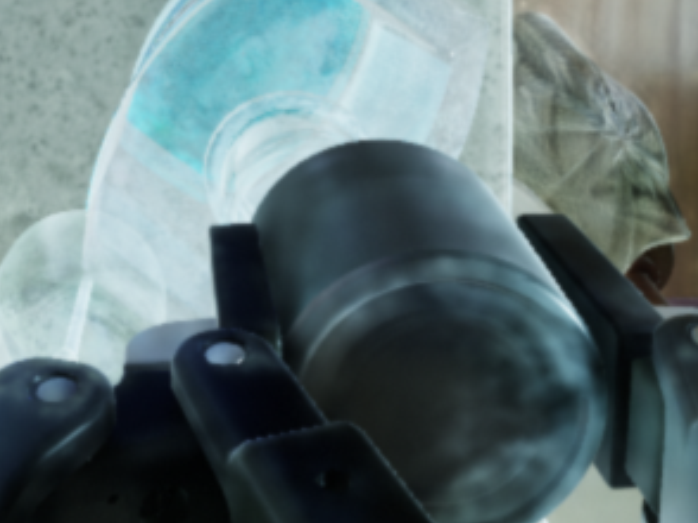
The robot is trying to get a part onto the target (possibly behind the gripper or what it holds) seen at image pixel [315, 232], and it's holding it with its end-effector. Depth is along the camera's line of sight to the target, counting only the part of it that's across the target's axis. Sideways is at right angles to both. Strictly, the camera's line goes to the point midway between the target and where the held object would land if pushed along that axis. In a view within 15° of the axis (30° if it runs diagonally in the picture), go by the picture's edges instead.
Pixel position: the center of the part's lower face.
(377, 261)
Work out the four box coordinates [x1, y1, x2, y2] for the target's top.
[229, 148, 401, 315]
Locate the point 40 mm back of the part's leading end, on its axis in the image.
(439, 403)
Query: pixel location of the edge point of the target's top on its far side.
(351, 309)
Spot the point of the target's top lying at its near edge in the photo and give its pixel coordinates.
(279, 154)
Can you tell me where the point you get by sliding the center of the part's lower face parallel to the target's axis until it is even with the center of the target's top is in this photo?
(338, 189)
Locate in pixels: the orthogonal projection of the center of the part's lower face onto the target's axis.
(348, 315)
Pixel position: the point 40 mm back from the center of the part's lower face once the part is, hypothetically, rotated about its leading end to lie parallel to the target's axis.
(437, 373)
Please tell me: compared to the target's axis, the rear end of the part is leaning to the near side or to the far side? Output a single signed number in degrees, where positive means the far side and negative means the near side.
+5.2
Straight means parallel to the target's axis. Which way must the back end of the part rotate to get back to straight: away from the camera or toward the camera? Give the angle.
Toward the camera, 5.2°
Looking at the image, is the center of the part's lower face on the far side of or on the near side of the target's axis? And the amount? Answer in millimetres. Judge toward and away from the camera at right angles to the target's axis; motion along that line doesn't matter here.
Near side, 6 mm
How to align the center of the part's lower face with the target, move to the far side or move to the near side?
Far side
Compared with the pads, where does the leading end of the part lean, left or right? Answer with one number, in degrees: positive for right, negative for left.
+0.8
